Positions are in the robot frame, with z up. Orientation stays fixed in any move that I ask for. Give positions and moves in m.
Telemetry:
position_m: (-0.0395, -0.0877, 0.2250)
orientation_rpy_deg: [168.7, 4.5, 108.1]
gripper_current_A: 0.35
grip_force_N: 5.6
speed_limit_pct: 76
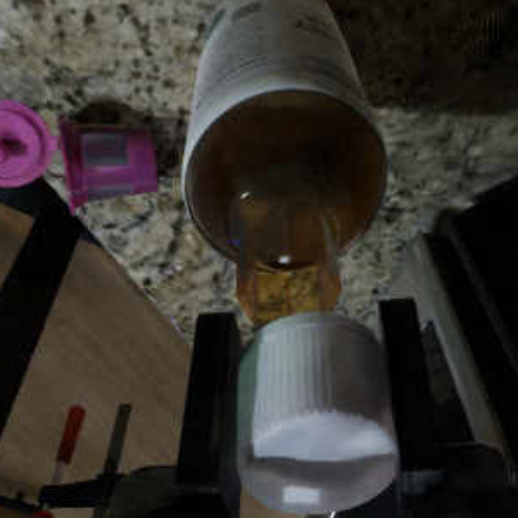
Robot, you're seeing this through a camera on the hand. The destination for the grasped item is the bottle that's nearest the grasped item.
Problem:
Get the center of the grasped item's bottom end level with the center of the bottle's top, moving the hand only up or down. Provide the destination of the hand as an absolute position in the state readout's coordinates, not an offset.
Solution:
(-0.0395, -0.0877, 0.2004)

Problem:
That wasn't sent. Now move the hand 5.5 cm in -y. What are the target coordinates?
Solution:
(-0.0395, -0.1427, 0.2250)
